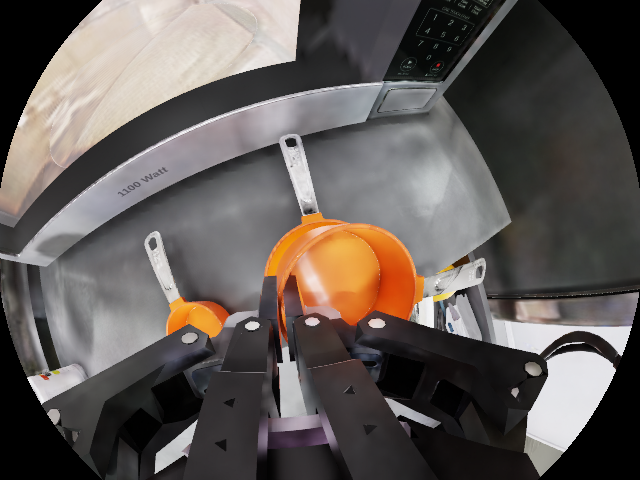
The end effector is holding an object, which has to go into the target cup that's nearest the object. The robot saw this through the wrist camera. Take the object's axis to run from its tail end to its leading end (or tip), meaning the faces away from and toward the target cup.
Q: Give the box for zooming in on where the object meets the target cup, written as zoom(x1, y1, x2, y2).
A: zoom(190, 170, 430, 410)
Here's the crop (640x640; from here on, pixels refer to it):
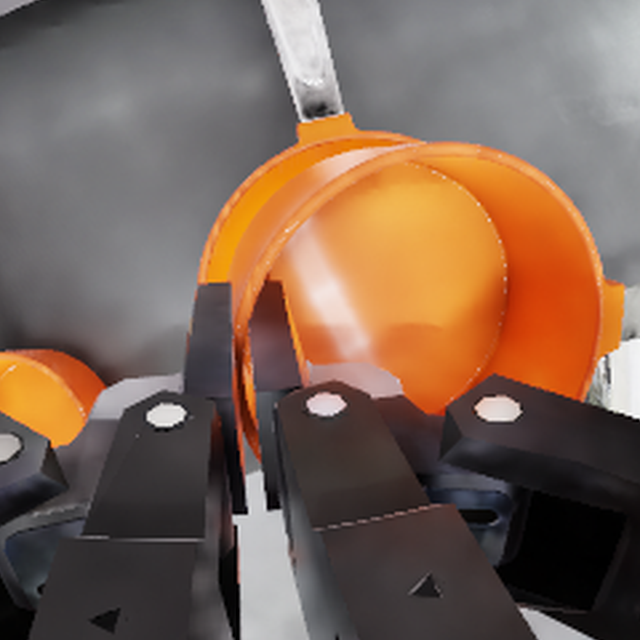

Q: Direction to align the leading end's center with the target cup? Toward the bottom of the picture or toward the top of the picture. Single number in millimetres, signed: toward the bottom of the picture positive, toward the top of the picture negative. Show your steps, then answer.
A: Leading end at [379, 303], target cup at [371, 298]
Gap along the axis ≈ 17.0 mm
Pushed straight in, it lands at [367, 303]
Its miss has a component of 4.8 px toward the bottom of the picture
Scale that way ≈ 3.91 px/mm
Offset = 4.8 / 3.91 = 1.2 mm
=> -1.2

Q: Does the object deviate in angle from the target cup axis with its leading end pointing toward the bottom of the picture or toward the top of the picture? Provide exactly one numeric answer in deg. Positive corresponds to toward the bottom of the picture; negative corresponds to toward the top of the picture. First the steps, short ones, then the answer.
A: Leading end at [379, 303]
30 mm back along its center line: [434, 347]
If it were straight, that would be at [409, 305]
The difference has a component of 43.4 px toward the bottom of the picture
At about 5.56 px/mm, that's 43.4 / 5.56 = 7.8 mm
Its tail end leans asin(7.8 / 30) = 15° that way, so its leading end points toward the top of the picture
=> -15

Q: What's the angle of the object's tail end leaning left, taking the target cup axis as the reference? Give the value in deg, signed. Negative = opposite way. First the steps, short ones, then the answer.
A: Leading end at [379, 303]
30 mm back along its center line: [434, 347]
If it were straight, that would be at [409, 305]
The difference has a component of 27.3 px right
At about 5.43 px/mm, that's 27.3 / 5.43 = 5.0 mm
Its tail end leans asin(5.0 / 30) = 10° that way, so its leading end points left
=> -10

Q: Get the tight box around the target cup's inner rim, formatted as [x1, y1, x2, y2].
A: [207, 139, 522, 457]

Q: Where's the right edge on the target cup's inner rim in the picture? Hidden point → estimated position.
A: [524, 295]

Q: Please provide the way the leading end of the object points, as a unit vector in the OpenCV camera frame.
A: [-0.28, -0.09, 0.96]

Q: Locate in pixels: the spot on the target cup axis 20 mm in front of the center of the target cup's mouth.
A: [385, 298]

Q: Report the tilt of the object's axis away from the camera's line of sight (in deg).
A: 25
